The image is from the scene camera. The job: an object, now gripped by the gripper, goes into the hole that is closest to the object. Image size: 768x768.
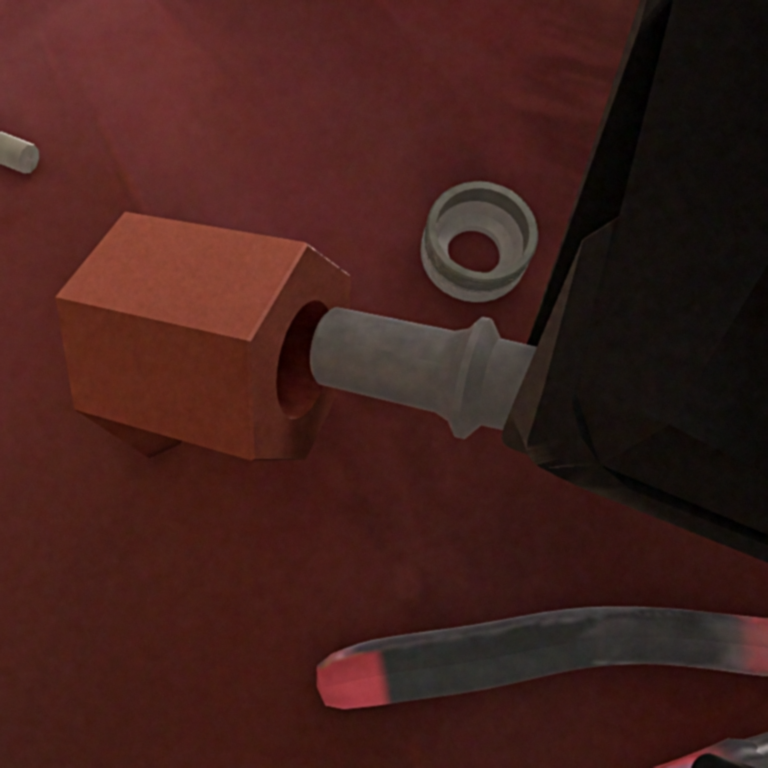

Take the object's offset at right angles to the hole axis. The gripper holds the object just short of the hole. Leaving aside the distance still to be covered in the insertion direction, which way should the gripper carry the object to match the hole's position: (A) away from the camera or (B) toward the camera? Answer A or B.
B
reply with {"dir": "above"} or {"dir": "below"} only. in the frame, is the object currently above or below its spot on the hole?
{"dir": "above"}
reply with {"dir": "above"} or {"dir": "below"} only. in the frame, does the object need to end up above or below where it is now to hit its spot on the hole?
{"dir": "below"}
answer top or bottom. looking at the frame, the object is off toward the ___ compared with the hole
top
